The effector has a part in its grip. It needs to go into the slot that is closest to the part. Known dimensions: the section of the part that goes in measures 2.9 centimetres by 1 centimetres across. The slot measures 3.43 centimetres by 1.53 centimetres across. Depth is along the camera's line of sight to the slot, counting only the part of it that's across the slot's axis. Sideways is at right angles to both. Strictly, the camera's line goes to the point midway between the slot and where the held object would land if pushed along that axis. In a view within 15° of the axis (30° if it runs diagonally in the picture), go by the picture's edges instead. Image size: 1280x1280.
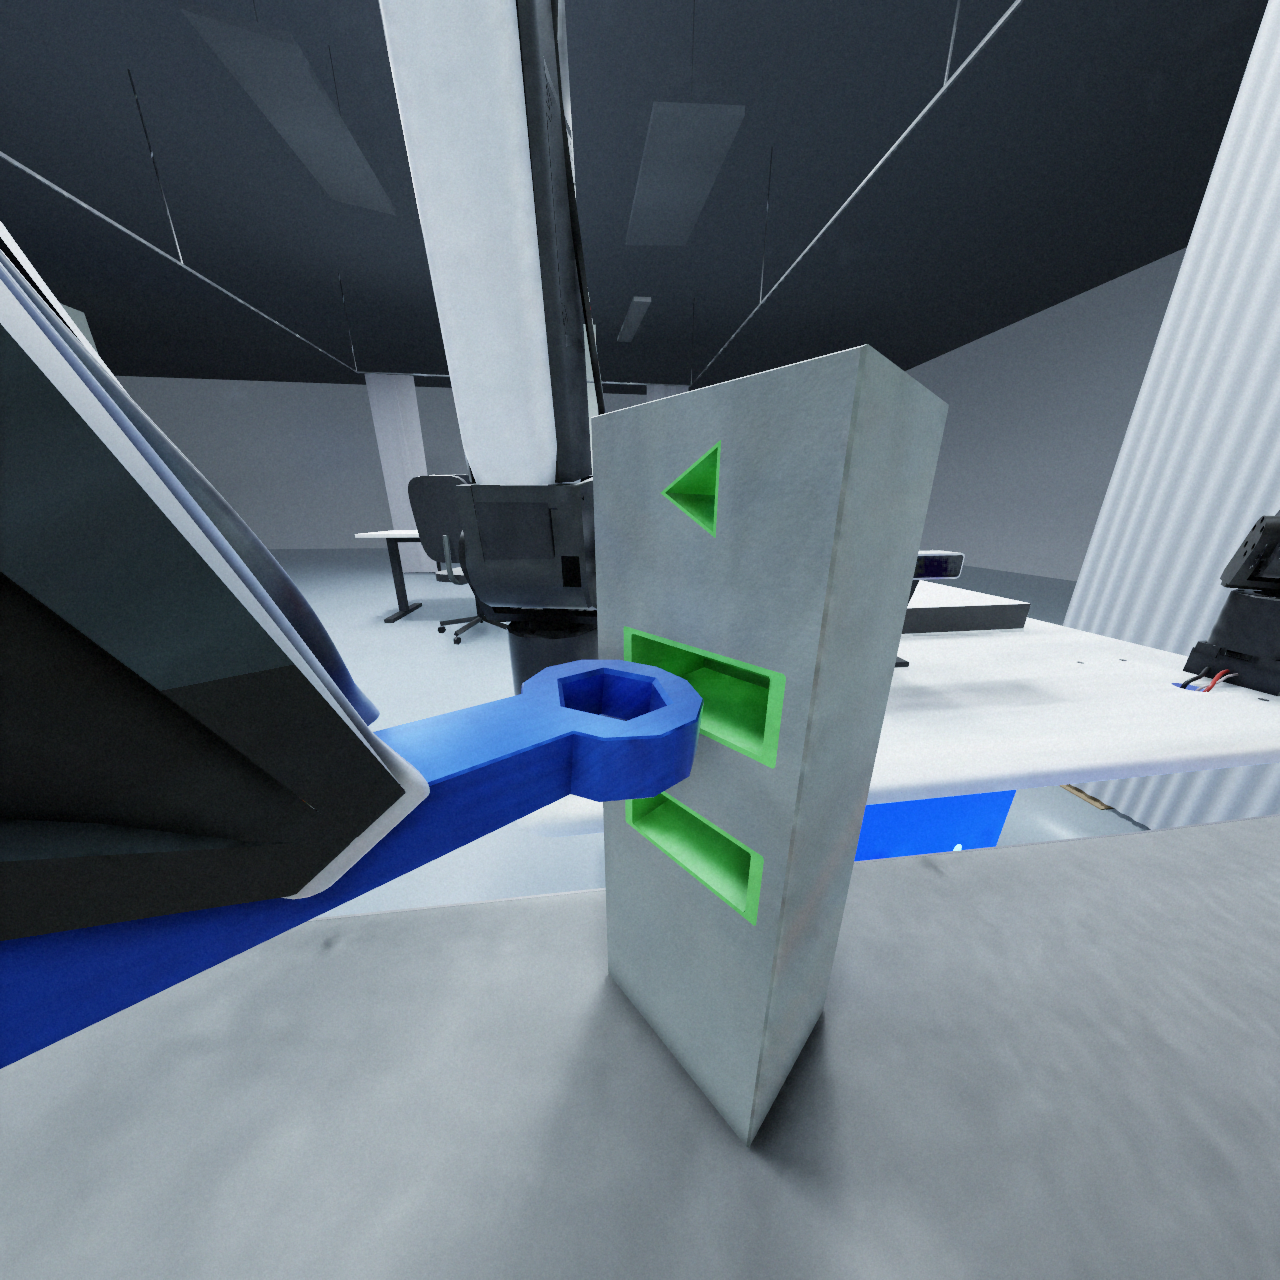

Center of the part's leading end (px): (669, 697)
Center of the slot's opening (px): (688, 687)
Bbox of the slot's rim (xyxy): [631, 633, 770, 757]
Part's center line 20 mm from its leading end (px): (584, 727)
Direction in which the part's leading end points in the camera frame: [0.72, -0.14, 0.68]
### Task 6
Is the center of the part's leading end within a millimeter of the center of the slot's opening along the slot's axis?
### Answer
No
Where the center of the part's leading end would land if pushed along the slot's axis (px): (688, 688)
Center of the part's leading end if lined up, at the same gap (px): (669, 696)
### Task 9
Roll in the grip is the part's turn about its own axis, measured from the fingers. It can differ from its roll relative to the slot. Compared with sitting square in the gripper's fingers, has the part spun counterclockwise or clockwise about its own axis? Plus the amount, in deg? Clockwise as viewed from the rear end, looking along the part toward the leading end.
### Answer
0°
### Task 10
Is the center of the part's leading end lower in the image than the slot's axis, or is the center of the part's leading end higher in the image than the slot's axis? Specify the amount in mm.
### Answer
0.1 mm lower
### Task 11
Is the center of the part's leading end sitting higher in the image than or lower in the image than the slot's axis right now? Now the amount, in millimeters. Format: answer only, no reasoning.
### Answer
0.1 mm lower
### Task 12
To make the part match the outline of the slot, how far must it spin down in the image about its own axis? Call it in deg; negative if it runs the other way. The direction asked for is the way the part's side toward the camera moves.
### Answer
-3
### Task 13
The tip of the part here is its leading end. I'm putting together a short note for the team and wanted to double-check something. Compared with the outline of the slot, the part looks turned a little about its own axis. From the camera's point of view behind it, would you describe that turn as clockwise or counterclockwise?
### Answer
Clockwise
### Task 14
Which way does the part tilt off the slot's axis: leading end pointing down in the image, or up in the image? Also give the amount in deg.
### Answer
3° down
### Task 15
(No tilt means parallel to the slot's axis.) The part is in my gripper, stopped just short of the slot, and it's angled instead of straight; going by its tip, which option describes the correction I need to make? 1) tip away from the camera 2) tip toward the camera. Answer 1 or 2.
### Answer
2
